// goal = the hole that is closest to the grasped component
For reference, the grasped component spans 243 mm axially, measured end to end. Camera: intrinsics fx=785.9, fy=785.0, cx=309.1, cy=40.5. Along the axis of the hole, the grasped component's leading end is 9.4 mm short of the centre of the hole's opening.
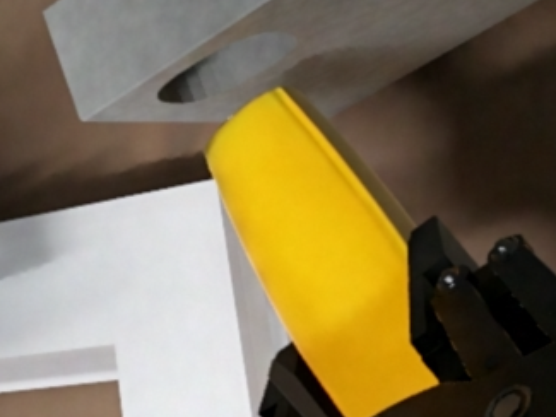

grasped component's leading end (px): [246, 113]
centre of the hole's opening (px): [227, 69]
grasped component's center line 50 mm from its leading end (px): [374, 311]
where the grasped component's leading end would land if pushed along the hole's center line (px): [230, 76]
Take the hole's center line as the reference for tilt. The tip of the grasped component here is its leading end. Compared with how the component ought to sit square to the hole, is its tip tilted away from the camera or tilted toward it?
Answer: Away from the camera
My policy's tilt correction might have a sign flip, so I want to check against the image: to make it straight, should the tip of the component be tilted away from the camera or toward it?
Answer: The tip should be tilted toward the camera.
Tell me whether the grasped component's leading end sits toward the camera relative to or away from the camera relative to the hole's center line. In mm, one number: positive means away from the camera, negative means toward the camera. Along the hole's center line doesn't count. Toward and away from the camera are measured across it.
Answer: 5
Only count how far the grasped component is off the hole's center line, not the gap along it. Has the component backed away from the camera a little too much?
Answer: Yes
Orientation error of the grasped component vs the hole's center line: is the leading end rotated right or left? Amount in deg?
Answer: left, 9.3 degrees
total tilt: 12.6 degrees
